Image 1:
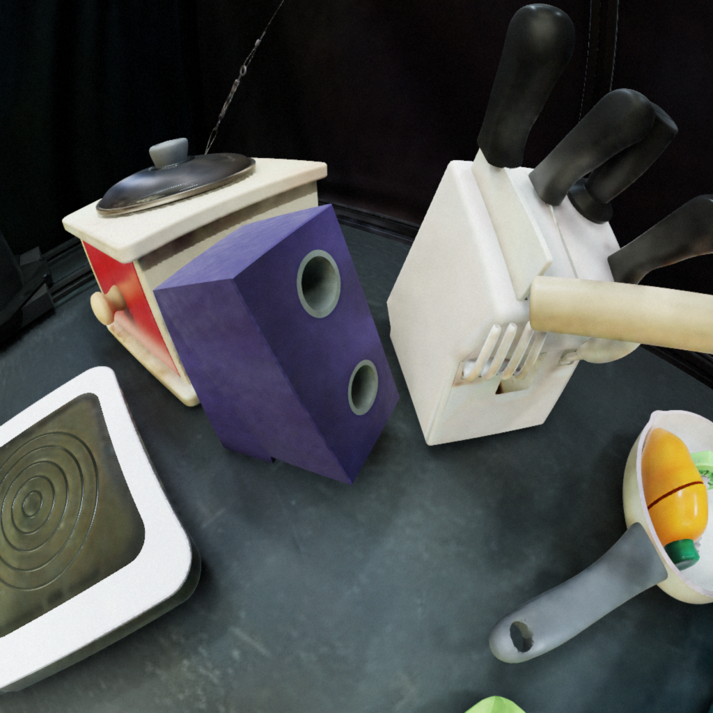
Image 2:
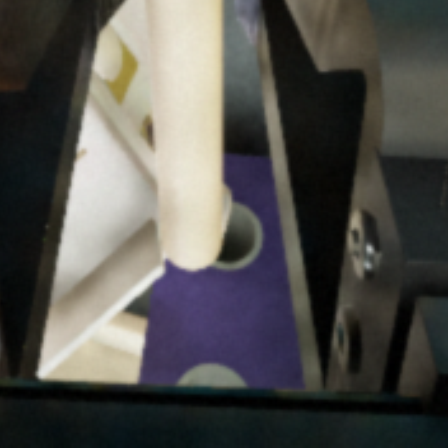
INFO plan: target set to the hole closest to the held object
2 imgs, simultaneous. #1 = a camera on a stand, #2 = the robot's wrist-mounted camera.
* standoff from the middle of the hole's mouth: 66.2 mm
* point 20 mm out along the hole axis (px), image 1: (372, 281)
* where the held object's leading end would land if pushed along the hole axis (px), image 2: (208, 377)
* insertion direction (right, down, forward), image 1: [-0.84, -0.08, 0.54]
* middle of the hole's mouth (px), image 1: (320, 283)
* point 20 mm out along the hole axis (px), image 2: (207, 374)
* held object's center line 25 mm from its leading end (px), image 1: (622, 311)
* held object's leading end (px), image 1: (531, 302)
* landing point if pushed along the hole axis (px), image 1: (331, 300)

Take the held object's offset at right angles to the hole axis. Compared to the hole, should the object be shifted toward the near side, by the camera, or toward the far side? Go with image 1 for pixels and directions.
Toward the near side, 5.7 mm.

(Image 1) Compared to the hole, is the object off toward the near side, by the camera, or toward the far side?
Toward the far side, 5.7 mm.

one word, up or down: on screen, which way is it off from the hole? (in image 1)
down

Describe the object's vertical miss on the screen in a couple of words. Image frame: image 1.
Too far down
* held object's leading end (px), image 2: (192, 241)
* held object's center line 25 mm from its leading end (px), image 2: (188, 176)

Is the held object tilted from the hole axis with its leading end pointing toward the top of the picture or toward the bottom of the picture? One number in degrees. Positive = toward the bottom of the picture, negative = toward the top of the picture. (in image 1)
-2

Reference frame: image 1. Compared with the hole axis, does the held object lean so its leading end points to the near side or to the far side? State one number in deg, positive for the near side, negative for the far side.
-1
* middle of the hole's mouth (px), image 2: (211, 410)

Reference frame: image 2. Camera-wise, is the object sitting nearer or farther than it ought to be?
farther
